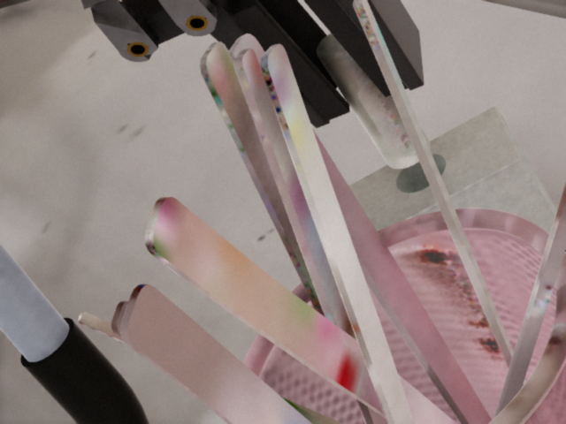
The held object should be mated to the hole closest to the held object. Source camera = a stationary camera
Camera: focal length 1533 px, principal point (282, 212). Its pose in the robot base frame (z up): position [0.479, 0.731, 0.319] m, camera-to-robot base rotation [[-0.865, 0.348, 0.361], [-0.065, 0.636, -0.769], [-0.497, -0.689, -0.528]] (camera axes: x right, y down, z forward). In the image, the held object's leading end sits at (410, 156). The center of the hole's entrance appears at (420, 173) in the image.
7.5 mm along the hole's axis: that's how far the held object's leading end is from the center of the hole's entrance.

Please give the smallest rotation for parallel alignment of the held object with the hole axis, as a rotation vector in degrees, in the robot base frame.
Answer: [-2, 1, 0]

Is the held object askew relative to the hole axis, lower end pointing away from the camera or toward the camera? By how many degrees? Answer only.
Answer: toward, 2 degrees

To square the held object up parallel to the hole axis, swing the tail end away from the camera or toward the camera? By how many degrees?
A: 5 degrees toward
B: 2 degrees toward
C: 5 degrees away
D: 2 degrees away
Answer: B

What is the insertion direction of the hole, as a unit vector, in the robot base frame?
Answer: [0.00, 0.00, -1.00]

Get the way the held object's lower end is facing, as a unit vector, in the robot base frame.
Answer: [0.01, 0.04, -1.00]

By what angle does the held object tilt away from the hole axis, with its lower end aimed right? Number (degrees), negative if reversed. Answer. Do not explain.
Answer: -1

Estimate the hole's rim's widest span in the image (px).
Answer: 55 px

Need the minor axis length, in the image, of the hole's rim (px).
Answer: 30 px

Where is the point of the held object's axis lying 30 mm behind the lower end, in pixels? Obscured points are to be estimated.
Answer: (366, 83)

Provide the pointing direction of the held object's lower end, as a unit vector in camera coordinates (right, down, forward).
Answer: [0.48, 0.72, 0.50]

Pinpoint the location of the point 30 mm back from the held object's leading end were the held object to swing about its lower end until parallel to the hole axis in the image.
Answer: (365, 85)

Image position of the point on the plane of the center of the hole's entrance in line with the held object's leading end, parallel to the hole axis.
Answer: (421, 173)
